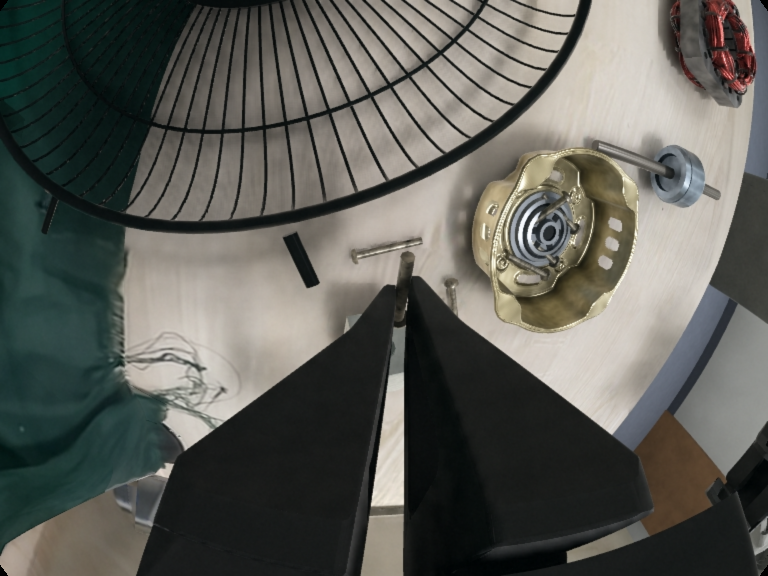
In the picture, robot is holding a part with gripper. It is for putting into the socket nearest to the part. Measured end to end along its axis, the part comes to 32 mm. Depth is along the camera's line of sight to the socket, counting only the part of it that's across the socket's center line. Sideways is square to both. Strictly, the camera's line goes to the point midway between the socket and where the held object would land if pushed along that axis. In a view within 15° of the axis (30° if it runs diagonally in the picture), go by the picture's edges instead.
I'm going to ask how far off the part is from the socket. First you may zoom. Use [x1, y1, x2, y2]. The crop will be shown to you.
[280, 260, 430, 410]
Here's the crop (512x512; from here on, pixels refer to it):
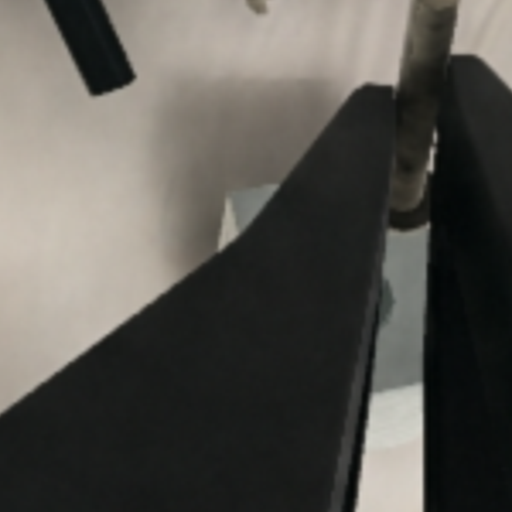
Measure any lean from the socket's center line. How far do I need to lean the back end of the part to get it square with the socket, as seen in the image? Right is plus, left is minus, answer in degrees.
8°
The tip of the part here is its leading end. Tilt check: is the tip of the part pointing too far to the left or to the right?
right
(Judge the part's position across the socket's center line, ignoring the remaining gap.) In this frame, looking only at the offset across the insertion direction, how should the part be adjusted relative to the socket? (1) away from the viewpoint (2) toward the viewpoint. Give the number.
1
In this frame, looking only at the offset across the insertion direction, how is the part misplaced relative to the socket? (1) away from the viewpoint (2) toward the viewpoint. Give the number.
2
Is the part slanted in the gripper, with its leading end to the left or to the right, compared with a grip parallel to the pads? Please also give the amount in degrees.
Left, 1°
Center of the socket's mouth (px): (351, 299)
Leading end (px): (400, 207)
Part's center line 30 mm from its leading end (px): (433, 10)
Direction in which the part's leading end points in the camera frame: [-0.05, 0.57, 0.82]
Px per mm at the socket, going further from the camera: 7.5
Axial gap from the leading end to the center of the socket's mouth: 31.9 mm
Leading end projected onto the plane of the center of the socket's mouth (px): (343, 321)
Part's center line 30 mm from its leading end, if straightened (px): (487, 28)
